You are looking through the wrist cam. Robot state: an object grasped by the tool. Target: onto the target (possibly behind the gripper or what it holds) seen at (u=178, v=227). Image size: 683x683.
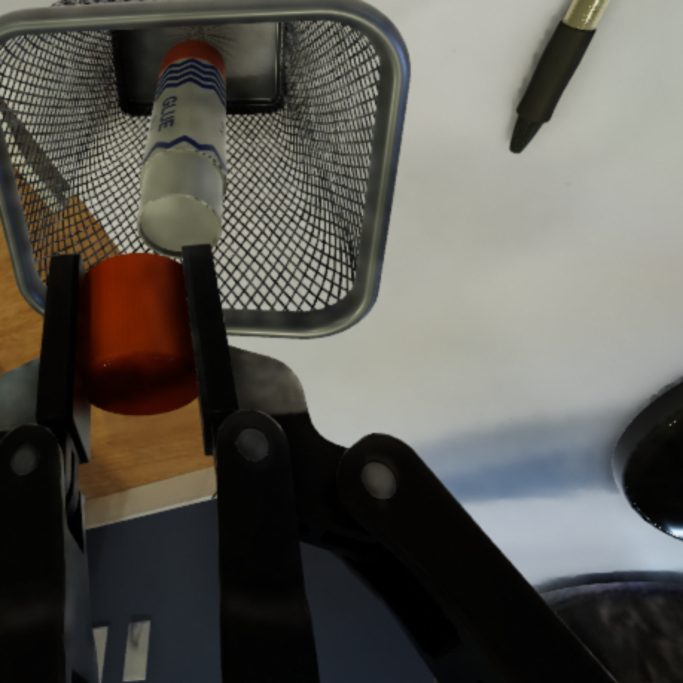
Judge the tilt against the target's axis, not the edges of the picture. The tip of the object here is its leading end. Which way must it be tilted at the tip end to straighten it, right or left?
right

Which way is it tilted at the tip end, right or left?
left

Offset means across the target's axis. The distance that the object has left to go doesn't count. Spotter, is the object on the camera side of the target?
Yes

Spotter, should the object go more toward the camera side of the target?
No

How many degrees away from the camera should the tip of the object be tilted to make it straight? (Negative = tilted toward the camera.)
8°

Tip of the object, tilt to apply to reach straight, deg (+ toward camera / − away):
-8°

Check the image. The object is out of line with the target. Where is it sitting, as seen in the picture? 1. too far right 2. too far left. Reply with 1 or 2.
2

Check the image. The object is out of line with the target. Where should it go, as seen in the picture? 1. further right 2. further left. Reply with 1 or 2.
1
